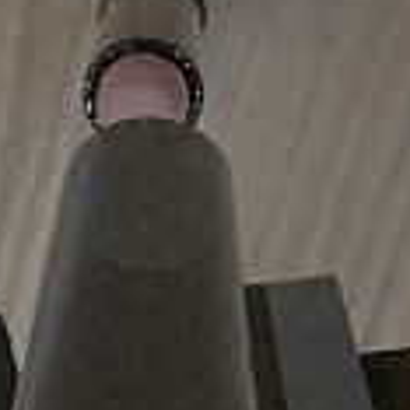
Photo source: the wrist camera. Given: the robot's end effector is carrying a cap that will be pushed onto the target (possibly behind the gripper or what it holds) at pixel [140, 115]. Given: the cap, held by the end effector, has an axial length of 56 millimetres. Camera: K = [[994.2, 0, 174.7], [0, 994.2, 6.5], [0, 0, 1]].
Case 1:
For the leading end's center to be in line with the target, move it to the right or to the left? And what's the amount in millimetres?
1.8 mm left
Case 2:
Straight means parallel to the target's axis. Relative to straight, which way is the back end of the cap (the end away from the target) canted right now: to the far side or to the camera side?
Far side
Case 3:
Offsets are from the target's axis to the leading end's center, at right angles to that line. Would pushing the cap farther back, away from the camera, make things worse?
Yes
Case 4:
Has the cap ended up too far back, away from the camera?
Yes
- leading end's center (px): (149, 196)
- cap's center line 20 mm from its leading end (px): (143, 311)
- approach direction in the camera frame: [0.01, -0.25, 0.97]
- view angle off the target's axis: 21°
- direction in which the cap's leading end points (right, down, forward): [0.00, -0.32, 0.95]
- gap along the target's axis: 19.4 mm
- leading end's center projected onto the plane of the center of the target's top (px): (154, 129)
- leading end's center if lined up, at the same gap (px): (133, 180)
